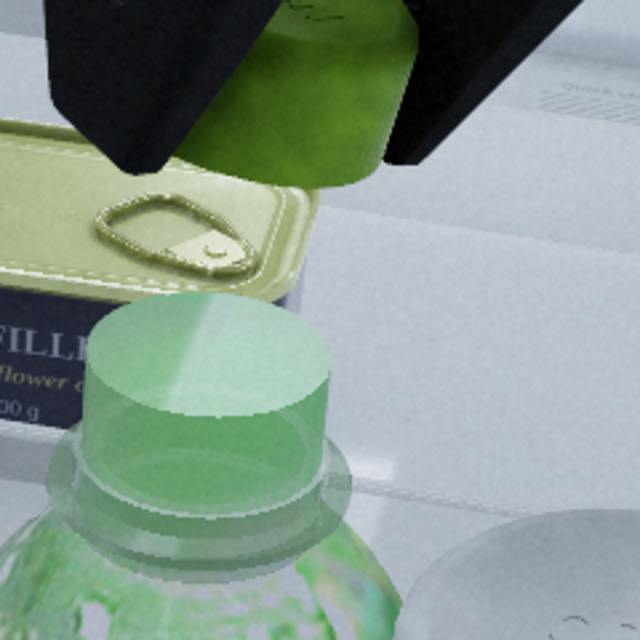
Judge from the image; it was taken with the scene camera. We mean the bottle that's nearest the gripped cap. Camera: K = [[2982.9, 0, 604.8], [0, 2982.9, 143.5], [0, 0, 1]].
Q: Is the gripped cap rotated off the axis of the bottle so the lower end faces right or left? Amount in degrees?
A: Left, 13°

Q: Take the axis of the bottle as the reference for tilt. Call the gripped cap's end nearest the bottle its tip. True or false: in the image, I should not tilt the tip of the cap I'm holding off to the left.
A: True

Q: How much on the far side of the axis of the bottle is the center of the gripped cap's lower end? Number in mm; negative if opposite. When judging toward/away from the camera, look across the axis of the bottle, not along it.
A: -16

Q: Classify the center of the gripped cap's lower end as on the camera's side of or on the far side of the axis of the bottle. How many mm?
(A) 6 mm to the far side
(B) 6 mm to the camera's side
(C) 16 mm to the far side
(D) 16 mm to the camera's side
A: D

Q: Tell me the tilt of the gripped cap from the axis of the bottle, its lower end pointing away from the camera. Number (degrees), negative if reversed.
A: -2
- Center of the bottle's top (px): x=209, y=351
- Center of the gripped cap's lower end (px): x=231, y=109
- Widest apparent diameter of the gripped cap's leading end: 318 px
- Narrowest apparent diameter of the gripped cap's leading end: 123 px
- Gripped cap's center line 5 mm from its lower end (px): x=246, y=63
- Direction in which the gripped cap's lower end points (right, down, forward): [-0.33, 0.87, 0.36]
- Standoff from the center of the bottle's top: 36 mm
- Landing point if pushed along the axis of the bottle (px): x=206, y=429
